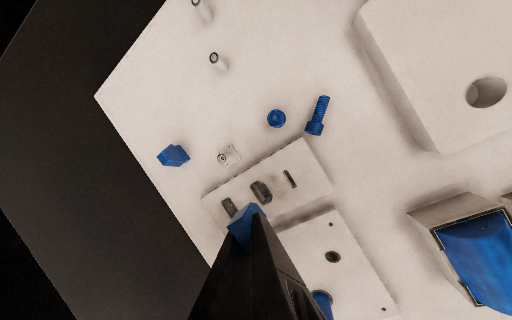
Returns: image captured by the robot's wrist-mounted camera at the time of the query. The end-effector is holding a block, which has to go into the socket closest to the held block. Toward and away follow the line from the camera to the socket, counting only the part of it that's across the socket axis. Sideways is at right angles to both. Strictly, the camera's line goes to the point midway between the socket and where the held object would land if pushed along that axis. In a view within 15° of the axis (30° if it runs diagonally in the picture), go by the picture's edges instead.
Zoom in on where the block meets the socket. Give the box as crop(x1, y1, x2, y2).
crop(220, 150, 320, 250)
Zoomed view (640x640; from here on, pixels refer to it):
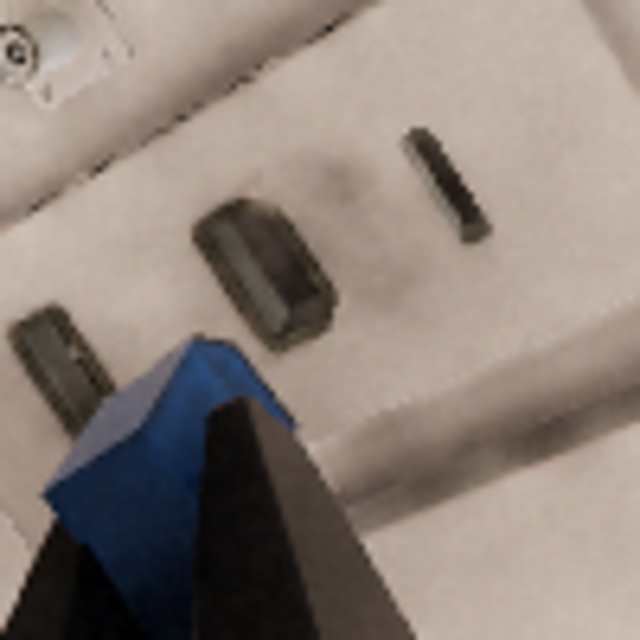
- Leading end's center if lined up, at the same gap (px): [214, 389]
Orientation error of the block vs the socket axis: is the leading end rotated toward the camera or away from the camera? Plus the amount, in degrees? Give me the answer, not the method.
Away, 1 degree
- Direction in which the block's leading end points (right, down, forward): [0.24, -0.18, 0.95]
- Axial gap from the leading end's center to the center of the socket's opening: 31.3 mm
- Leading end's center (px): [235, 402]
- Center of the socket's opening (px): [269, 272]
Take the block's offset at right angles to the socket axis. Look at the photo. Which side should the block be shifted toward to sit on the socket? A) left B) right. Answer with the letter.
A
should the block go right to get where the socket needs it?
no
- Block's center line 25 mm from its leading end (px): [166, 556]
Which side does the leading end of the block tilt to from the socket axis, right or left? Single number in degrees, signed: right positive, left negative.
1
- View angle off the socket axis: 26 degrees
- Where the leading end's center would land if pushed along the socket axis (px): [286, 282]
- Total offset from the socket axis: 2.7 mm
